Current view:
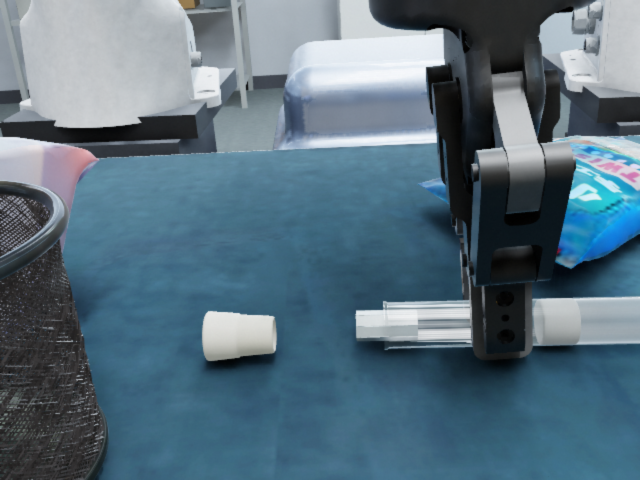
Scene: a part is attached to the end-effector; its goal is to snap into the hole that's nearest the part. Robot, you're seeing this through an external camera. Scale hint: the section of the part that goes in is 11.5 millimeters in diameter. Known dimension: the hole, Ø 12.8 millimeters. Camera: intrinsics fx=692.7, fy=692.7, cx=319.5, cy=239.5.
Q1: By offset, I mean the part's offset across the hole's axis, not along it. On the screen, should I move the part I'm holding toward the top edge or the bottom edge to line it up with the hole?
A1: bottom
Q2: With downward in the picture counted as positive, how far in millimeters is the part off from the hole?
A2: -2.6 mm
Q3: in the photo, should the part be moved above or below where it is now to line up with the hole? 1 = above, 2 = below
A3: 2
